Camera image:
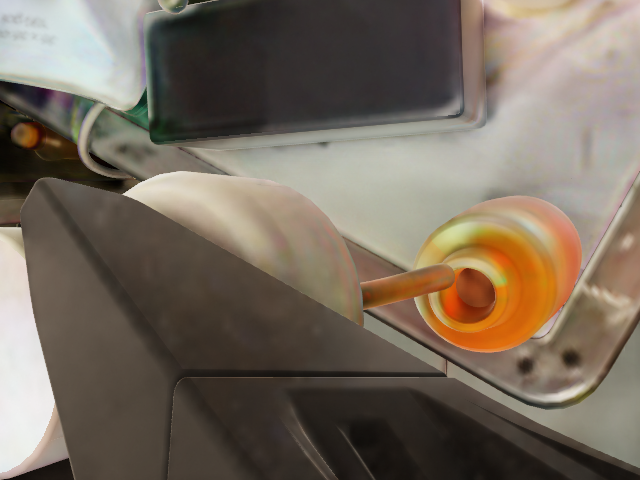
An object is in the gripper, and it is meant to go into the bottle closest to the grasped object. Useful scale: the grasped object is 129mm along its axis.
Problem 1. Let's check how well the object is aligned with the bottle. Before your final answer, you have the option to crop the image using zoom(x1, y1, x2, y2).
zoom(380, 220, 530, 370)
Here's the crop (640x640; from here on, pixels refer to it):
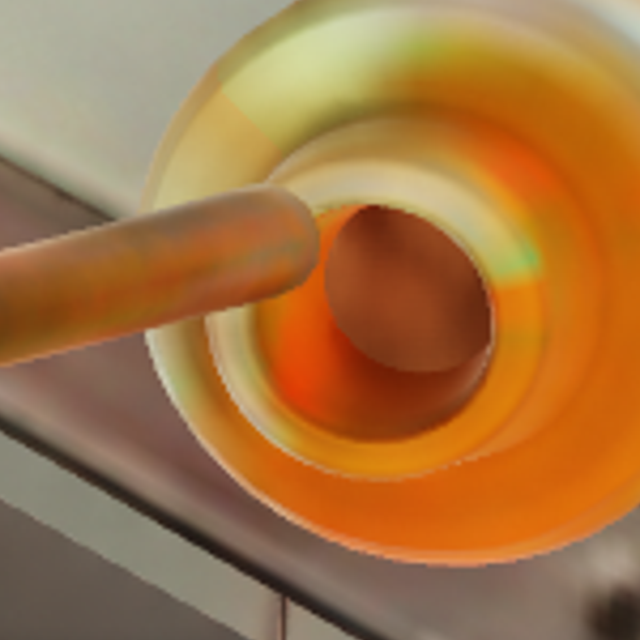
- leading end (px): (271, 240)
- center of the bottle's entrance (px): (369, 320)
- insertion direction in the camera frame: [0.41, -0.09, 0.91]
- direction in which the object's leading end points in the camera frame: [0.49, 0.00, 0.87]
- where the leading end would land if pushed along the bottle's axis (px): (288, 230)
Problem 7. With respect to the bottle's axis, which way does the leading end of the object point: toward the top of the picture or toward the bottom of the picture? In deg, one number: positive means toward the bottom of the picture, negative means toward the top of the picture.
5
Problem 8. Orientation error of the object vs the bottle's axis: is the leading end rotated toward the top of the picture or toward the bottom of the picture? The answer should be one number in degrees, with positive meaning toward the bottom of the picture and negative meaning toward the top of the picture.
5
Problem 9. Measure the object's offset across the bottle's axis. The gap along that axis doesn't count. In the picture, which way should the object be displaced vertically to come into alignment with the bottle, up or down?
Down
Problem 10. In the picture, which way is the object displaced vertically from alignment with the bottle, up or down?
Up
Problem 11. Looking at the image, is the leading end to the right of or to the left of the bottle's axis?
left
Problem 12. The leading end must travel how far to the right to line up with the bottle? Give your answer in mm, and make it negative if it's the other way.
5.1
